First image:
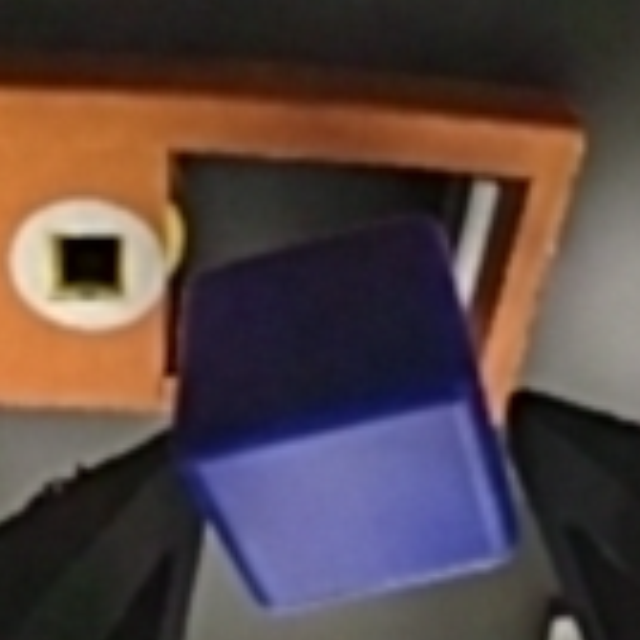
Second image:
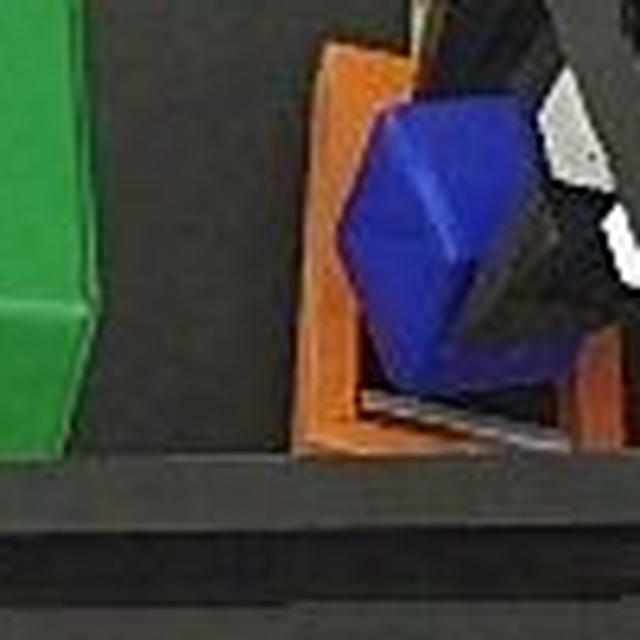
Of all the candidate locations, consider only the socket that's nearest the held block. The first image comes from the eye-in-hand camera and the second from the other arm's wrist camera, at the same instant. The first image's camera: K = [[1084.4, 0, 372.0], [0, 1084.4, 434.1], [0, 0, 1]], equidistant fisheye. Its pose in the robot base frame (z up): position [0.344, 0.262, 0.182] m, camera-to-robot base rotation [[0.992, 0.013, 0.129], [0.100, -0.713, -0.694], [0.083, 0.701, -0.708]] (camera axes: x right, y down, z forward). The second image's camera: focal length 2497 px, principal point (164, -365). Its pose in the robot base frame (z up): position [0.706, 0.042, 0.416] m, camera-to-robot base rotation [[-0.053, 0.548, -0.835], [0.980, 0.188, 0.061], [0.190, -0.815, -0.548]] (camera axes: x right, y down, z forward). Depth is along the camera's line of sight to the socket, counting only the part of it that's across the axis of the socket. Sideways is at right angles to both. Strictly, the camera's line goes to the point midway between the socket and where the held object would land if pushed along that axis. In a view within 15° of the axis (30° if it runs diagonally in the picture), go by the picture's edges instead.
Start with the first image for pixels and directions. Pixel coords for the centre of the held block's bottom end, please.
(338, 328)
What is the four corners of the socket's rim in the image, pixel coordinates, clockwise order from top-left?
(168, 149), (530, 177), (473, 391), (161, 375)
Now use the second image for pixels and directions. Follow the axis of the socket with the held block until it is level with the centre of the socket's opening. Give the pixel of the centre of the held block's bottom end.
(440, 329)
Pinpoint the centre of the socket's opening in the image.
(468, 331)
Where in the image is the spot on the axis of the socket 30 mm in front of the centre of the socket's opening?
(507, 228)
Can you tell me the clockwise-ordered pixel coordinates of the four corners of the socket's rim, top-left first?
(363, 207), (570, 251), (582, 467), (355, 419)
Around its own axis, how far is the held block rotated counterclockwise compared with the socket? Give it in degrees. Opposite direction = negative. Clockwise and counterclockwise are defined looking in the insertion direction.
22
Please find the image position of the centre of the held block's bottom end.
(446, 311)
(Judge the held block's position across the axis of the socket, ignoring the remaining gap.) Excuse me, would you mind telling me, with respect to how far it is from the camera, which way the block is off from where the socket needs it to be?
Too near the camera
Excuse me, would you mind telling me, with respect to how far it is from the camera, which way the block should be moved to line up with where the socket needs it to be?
Farther from the camera
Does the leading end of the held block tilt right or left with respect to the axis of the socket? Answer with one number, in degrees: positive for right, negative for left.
-1
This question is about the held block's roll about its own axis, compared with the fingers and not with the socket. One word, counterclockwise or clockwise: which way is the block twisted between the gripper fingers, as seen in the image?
counterclockwise
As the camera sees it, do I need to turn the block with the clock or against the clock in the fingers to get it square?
with
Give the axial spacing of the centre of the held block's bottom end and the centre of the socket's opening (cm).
0.52 cm
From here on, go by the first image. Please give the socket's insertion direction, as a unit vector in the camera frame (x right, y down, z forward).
[-0.08, -0.70, 0.71]
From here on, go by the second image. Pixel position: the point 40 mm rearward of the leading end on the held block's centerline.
(503, 171)
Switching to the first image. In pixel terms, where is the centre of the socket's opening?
(335, 280)
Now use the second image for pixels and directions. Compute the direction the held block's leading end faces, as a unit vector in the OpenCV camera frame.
[-0.21, 0.81, 0.55]
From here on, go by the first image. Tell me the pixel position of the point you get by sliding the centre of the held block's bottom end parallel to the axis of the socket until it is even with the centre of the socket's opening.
(336, 308)
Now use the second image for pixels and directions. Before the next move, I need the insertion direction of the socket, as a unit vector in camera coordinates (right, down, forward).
[-0.19, 0.81, 0.55]
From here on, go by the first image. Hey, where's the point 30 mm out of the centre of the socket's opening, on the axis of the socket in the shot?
(347, 406)
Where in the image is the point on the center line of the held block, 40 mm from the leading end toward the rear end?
(357, 512)
